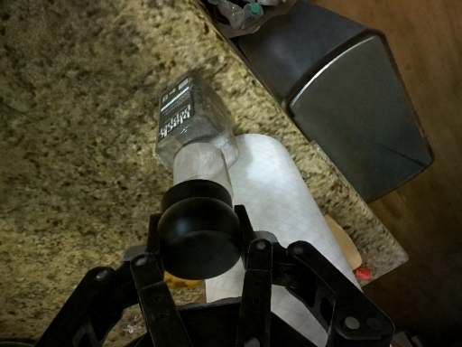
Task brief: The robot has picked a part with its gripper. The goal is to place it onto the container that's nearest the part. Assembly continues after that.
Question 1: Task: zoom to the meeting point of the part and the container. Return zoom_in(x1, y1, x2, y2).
zoom_in(120, 130, 270, 280)
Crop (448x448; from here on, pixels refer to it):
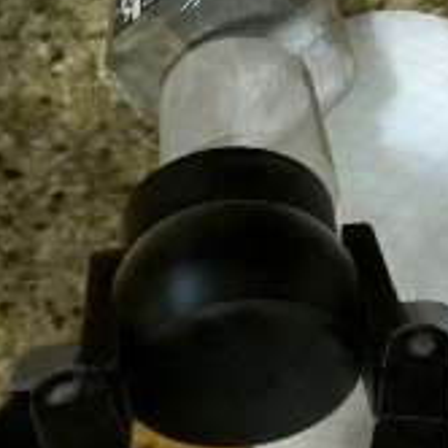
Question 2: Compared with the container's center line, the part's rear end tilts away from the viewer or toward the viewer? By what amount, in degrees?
Away, 5°
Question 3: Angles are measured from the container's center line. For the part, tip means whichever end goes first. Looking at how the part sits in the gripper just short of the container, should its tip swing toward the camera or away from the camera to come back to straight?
Its tip should swing 5° away from the camera.
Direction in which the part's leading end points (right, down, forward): [-0.16, -0.65, 0.75]
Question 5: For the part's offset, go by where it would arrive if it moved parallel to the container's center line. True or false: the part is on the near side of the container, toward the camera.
True
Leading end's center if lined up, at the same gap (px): x=255, y=229
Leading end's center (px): x=228, y=225
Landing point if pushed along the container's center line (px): x=226, y=198
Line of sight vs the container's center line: 41°
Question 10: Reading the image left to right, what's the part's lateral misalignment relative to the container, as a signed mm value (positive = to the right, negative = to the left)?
-5.7 mm
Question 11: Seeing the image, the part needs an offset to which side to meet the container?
The right
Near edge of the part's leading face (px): x=218, y=146
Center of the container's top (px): x=251, y=202
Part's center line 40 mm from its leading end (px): x=243, y=376
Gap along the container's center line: 9.3 mm
